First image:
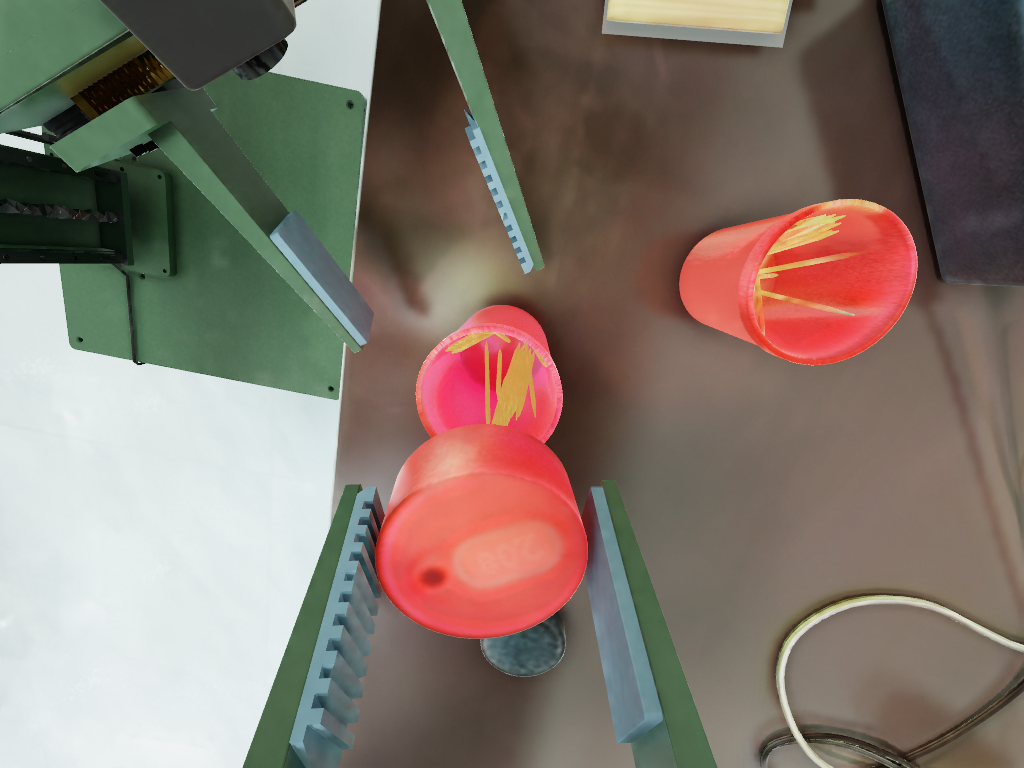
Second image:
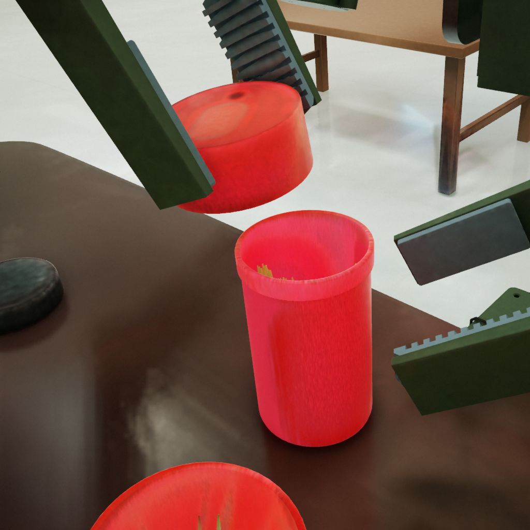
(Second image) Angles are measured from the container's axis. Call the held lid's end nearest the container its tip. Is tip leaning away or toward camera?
away
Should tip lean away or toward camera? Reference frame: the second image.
toward
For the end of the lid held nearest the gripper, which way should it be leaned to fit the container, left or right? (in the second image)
right
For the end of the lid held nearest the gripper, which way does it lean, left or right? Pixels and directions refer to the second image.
left
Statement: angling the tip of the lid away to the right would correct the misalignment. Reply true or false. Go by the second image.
false
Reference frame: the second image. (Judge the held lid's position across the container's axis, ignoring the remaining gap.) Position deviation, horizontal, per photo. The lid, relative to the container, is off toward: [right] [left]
Left
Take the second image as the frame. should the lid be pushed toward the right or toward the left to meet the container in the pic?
toward the right
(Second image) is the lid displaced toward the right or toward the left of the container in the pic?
toward the left
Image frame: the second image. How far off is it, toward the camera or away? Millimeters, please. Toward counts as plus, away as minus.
-14.1 mm
